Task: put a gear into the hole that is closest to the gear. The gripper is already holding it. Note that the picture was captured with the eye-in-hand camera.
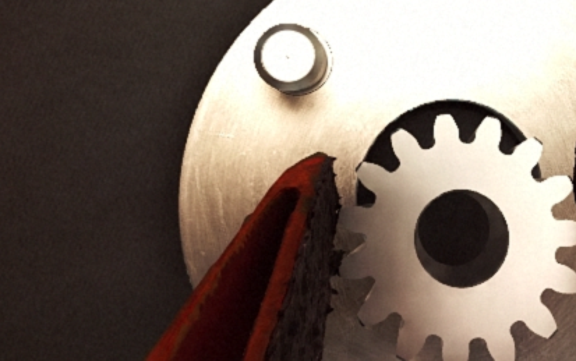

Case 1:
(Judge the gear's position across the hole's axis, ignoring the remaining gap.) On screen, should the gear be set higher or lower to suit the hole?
higher

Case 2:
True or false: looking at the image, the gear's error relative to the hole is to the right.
False

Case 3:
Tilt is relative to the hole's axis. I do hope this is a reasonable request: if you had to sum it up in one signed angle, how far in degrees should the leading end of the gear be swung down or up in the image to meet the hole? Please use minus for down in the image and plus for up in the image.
+12°

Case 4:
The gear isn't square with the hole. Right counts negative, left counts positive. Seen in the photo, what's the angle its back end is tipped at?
9°

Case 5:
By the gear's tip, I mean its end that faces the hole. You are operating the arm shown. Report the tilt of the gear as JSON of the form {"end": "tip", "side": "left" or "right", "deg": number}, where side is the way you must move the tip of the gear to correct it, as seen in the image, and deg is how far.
{"end": "tip", "side": "left", "deg": 9}
